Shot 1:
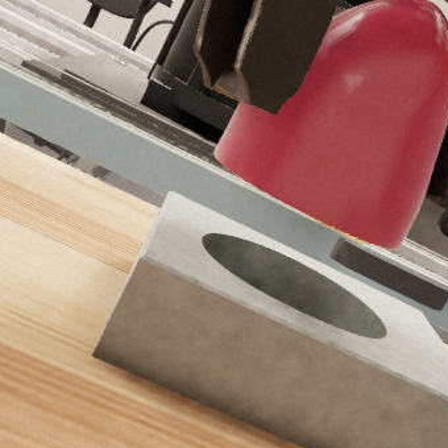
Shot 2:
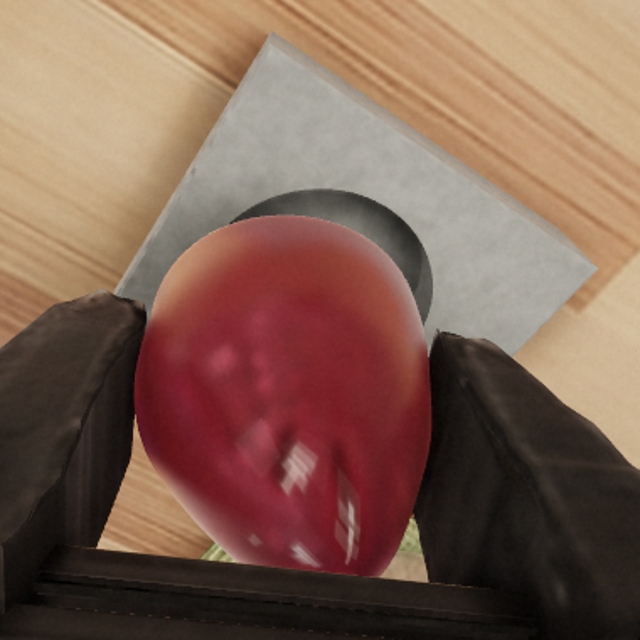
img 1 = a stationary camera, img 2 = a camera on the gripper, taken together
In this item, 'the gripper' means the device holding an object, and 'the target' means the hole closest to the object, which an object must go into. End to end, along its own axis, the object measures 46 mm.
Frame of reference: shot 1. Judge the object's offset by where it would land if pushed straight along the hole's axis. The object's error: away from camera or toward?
Toward the camera.
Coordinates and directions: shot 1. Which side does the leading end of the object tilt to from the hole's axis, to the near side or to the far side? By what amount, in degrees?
Far side, 1°
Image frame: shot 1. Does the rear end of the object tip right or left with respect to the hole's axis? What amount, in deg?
0°
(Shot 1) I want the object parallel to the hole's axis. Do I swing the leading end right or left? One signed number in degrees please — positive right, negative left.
0
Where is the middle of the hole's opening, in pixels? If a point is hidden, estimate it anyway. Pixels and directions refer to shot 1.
(295, 282)
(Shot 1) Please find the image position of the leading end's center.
(307, 199)
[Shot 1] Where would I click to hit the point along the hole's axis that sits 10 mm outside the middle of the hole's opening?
(317, 240)
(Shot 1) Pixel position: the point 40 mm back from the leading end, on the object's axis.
(401, 17)
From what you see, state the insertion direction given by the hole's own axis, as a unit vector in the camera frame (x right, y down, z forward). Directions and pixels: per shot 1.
[-0.46, 0.87, 0.16]
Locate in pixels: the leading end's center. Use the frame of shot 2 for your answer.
(283, 334)
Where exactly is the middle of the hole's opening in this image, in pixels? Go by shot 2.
(314, 298)
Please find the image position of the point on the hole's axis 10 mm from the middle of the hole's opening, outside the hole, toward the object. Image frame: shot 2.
(317, 326)
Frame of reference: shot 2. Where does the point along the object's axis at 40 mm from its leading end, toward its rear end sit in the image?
(278, 535)
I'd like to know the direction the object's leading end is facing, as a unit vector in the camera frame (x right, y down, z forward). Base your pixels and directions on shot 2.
[0.02, -0.45, 0.89]
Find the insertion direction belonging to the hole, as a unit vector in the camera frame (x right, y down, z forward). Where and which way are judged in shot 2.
[0.02, -0.44, 0.90]
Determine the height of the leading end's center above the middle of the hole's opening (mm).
16.8 mm
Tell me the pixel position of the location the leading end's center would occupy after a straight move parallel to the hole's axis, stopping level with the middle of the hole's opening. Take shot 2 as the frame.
(284, 286)
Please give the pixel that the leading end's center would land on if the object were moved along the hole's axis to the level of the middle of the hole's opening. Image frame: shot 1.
(269, 271)
